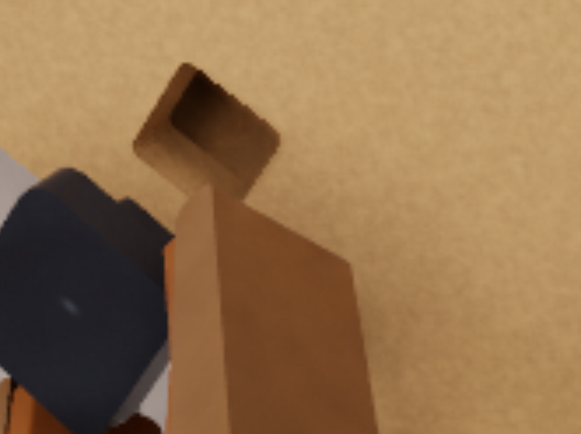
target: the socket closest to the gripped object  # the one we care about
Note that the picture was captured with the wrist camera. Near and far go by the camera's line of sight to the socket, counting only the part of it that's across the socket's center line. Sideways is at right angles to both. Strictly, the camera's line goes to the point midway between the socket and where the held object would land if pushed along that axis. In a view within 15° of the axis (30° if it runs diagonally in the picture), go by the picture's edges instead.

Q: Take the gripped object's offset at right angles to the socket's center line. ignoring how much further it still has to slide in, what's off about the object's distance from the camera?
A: it's too far
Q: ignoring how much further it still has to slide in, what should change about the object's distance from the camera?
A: make it closer
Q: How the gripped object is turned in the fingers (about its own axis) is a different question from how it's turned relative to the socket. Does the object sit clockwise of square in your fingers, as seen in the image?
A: No
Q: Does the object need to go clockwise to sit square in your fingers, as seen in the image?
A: Yes
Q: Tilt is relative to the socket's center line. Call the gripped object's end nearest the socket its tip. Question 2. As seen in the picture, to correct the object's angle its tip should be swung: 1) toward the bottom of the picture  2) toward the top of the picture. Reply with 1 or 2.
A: 2
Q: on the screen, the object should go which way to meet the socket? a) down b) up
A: b
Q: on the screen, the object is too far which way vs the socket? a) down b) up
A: a
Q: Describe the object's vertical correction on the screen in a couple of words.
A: Move it up
